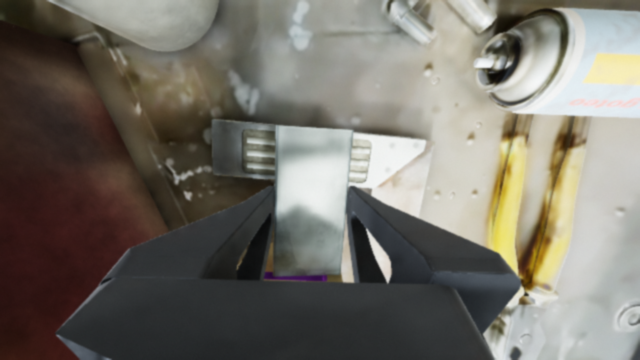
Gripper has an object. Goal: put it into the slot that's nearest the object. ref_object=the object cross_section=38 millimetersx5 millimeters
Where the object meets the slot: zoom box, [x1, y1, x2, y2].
[220, 90, 450, 320]
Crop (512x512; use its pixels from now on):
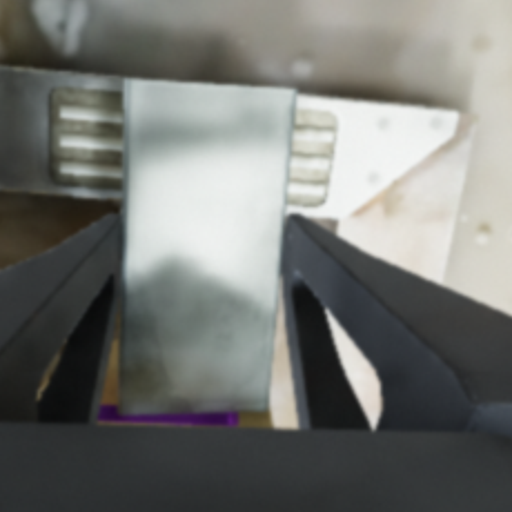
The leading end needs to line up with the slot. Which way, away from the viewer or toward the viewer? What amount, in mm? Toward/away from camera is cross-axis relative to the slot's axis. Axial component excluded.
toward, 2.8 mm
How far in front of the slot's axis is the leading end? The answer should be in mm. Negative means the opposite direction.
-2.8
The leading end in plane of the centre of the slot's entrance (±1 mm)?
yes
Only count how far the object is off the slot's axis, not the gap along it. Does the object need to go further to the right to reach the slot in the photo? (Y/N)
N
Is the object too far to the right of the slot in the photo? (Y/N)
Y
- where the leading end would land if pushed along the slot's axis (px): [193, 408]
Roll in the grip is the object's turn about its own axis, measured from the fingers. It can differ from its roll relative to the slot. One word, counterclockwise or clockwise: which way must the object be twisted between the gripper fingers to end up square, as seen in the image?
clockwise
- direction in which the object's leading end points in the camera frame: [-0.06, 0.97, 0.22]
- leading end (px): [193, 407]
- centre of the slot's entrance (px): [151, 414]
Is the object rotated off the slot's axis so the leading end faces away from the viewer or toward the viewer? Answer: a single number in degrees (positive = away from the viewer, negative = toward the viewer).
1
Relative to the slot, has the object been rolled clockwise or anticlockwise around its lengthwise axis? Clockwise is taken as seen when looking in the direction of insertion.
anticlockwise
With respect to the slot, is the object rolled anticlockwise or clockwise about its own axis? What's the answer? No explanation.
anticlockwise
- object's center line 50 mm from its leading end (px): [204, 215]
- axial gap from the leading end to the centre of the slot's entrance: 0.3 mm
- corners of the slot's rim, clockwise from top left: [74, 404], [230, 410], [231, 425], [67, 419]
